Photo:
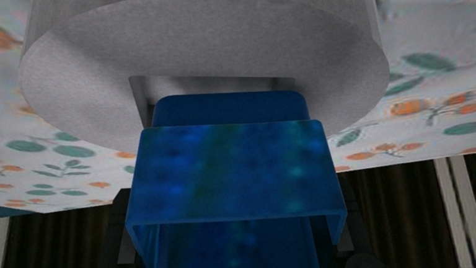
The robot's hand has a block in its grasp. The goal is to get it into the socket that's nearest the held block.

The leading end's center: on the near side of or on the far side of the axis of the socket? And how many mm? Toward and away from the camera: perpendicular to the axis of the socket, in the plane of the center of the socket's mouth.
far side, 2 mm

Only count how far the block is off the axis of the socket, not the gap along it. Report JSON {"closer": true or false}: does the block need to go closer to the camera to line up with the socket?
{"closer": true}

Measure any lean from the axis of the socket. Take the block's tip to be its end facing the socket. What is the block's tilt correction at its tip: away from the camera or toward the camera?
The tip needs 23° toward the camera.

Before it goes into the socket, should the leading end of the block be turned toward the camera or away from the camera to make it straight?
toward

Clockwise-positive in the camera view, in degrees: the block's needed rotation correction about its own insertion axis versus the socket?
6°

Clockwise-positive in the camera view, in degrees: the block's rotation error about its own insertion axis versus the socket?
-6°

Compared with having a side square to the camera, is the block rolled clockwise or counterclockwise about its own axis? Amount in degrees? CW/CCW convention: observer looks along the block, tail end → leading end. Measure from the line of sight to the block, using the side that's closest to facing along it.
clockwise, 1°

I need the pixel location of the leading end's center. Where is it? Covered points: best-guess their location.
(231, 144)

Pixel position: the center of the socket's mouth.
(211, 111)

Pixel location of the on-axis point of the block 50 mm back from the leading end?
(237, 256)

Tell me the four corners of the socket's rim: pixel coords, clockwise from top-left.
(126, 75), (298, 77), (267, 136), (146, 136)

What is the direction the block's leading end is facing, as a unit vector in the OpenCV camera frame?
[-0.05, -0.73, 0.68]

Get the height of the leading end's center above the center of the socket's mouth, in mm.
15 mm

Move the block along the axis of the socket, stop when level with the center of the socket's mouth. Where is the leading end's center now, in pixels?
(230, 113)

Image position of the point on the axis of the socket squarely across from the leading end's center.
(211, 143)
